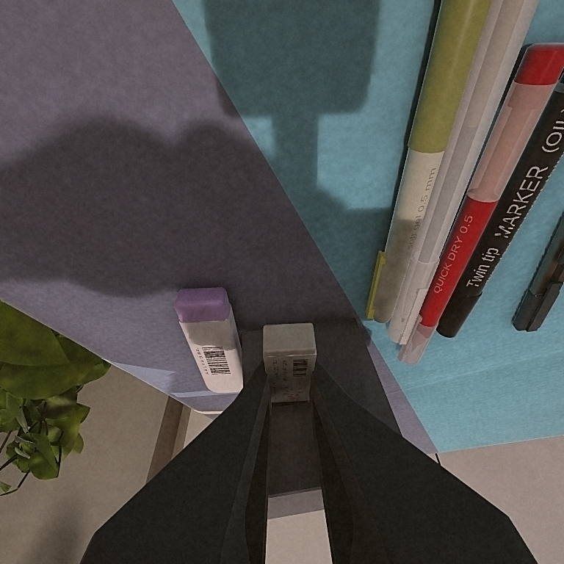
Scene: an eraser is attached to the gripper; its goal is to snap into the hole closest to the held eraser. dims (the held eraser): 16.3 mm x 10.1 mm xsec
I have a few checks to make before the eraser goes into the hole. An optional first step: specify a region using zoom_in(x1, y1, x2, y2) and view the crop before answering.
zoom_in(220, 250, 400, 430)
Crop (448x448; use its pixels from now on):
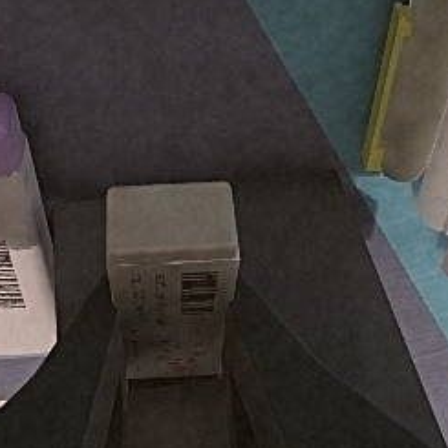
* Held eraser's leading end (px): (171, 350)
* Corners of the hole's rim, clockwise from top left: (118, 321), (220, 307), (235, 376), (125, 392)
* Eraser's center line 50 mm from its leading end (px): (171, 218)
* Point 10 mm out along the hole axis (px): (174, 321)
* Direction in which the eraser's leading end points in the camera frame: [0.02, 0.62, 0.79]
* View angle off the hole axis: 25°
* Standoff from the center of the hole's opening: 3.5 mm
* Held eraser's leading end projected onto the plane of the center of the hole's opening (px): (171, 359)
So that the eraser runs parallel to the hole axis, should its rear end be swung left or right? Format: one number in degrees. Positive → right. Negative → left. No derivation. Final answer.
-1
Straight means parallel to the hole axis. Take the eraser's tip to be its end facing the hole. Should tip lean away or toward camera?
toward
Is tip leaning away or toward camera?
away
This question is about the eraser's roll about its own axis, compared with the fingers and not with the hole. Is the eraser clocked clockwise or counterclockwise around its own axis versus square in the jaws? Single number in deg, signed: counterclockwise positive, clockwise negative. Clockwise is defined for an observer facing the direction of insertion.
1
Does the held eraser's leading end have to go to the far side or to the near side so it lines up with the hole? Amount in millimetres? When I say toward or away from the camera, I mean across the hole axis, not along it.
Far side, 2.1 mm
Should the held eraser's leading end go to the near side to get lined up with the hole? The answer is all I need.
No
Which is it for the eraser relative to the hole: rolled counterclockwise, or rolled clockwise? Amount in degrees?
Clockwise, 5°
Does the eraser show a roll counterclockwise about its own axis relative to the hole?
No
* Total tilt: 8°
